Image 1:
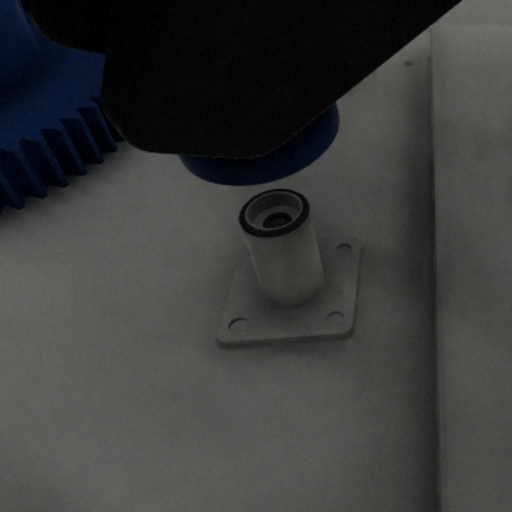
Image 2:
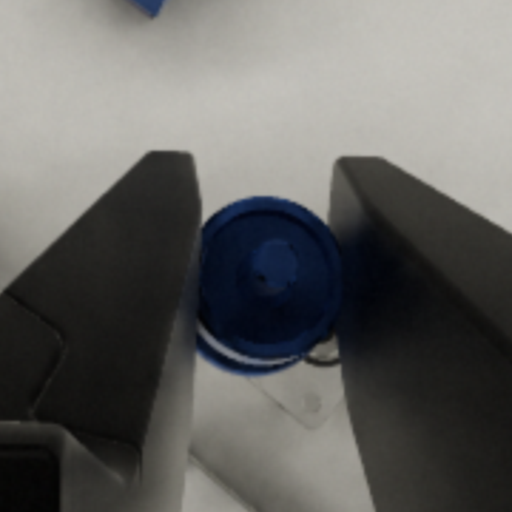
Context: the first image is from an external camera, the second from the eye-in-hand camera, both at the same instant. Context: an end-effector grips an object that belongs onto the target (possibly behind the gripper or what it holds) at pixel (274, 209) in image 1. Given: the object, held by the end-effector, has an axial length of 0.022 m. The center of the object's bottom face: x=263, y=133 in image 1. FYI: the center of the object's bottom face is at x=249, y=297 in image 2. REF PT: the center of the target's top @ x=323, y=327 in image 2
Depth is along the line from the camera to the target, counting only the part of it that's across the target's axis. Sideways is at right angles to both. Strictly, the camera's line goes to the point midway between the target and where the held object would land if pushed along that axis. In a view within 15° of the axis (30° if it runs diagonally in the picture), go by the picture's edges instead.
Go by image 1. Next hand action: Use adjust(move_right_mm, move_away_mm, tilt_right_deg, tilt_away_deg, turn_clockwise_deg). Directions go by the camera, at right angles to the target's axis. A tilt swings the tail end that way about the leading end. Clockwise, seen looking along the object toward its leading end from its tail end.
adjust(-0.9, 10.7, 5, 3, 0)
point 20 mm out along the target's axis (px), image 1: x=238, y=78
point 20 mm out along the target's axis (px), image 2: x=360, y=329
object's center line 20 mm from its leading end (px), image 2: x=275, y=267
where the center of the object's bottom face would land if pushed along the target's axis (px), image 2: x=228, y=300
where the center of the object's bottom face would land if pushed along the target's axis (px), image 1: x=297, y=268
